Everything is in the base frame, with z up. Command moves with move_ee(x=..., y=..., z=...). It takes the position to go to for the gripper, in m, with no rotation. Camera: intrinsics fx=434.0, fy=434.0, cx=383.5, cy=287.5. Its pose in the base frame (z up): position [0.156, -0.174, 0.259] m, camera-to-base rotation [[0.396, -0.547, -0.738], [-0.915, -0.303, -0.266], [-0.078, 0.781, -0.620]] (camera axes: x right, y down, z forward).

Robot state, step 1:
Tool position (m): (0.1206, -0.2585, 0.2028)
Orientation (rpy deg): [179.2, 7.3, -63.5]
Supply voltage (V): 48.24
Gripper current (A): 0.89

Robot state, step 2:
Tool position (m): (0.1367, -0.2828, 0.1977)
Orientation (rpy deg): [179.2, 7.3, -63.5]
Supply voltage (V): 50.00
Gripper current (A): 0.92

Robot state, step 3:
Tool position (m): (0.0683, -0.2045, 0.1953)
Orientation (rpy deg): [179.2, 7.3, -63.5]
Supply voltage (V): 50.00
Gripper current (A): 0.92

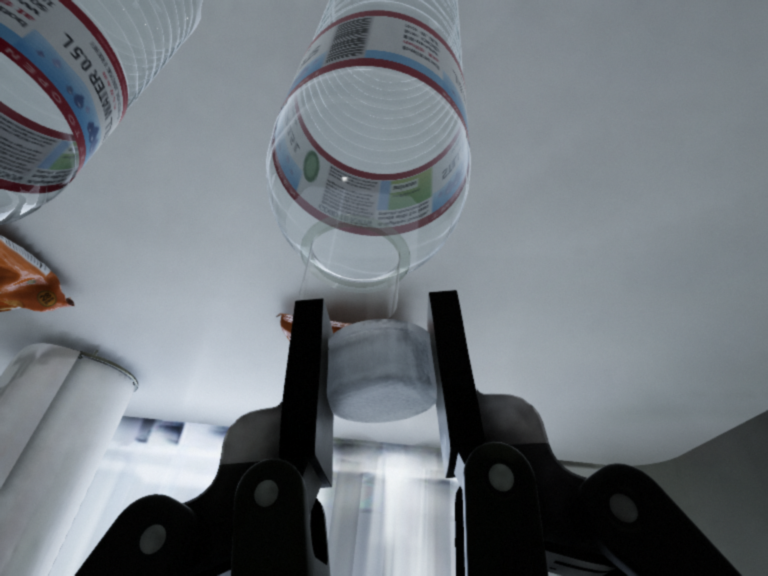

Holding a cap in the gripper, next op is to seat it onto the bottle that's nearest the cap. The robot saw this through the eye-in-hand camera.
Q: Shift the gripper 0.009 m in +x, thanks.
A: move_ee(x=0.0773, y=-0.2045, z=0.1953)
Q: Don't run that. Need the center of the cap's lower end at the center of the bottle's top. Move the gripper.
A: move_ee(x=0.0752, y=-0.1927, z=0.1745)
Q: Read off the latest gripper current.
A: 0.92 A
